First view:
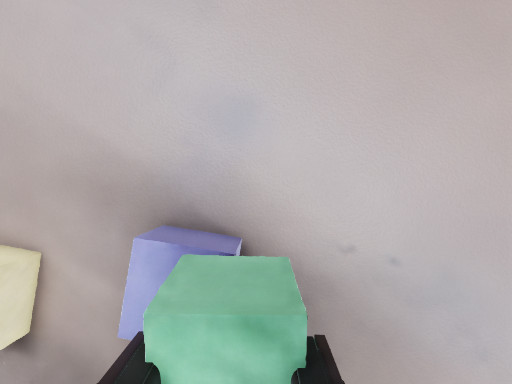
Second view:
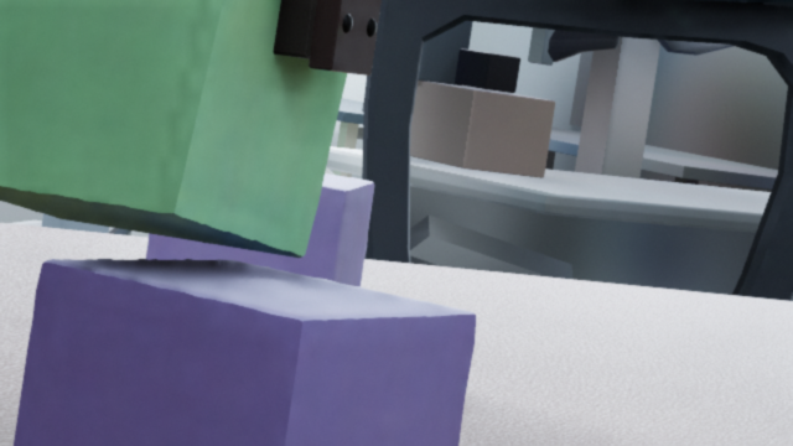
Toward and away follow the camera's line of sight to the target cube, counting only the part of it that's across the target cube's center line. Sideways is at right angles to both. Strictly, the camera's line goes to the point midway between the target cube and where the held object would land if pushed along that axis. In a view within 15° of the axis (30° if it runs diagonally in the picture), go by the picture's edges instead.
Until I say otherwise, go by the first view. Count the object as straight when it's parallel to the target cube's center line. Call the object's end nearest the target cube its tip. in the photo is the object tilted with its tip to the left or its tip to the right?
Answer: left
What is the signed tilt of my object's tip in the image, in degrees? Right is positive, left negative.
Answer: -5°
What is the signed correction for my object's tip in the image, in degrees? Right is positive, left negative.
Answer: 5°
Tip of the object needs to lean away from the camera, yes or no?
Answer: Yes
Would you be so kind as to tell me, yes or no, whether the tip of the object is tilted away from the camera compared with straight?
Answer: No
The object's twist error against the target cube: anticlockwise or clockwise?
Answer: The twist error is anticlockwise.
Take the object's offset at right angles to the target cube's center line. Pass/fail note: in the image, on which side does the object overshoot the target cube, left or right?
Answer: Right
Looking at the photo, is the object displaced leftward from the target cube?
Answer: No
